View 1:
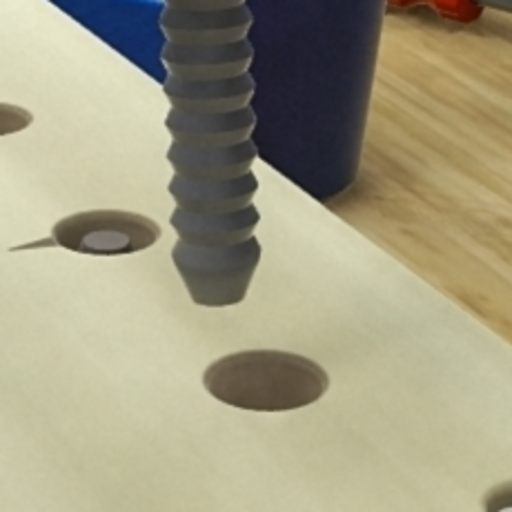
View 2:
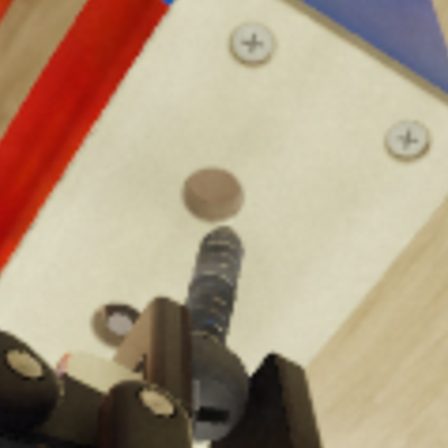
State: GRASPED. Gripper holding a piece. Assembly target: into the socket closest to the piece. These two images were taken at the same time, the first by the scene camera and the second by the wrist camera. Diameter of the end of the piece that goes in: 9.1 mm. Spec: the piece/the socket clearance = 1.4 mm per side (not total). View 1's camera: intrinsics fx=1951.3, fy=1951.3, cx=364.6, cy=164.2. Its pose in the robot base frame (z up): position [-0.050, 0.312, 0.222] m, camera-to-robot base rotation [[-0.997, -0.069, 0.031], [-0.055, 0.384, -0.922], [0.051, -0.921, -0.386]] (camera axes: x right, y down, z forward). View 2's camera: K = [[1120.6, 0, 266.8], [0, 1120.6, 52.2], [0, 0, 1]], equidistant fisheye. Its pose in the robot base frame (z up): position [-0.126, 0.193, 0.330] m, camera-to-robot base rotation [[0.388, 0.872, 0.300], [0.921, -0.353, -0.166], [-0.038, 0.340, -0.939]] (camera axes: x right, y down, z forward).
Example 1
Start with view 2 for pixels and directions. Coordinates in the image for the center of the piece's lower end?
[224, 236]
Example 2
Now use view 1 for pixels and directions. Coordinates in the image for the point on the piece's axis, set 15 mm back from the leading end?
[211, 155]
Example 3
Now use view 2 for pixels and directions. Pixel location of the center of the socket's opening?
[212, 196]
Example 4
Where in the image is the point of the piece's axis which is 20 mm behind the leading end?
[210, 298]
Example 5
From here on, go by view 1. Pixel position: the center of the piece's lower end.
[218, 296]
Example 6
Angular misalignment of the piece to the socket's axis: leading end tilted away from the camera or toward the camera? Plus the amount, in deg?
6 degrees toward
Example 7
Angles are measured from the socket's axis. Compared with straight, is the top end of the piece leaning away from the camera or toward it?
Away
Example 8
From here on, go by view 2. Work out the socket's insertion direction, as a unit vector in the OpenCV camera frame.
[0.04, -0.34, 0.94]
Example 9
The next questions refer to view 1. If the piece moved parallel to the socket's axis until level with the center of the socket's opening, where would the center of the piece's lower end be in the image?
[216, 381]
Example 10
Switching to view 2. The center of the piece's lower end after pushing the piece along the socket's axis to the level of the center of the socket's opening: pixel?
[228, 213]
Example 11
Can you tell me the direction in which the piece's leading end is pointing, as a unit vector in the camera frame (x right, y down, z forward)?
[0.10, -0.44, 0.89]
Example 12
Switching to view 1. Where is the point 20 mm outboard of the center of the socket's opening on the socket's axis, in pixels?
[272, 203]
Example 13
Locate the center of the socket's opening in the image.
[266, 379]
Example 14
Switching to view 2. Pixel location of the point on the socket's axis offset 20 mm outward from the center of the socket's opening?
[204, 243]
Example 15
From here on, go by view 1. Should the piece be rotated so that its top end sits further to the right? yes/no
yes
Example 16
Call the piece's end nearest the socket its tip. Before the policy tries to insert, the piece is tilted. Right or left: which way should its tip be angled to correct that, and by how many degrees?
Left, 4 degrees
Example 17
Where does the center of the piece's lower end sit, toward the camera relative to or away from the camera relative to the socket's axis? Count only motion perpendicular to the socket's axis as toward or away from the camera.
Toward
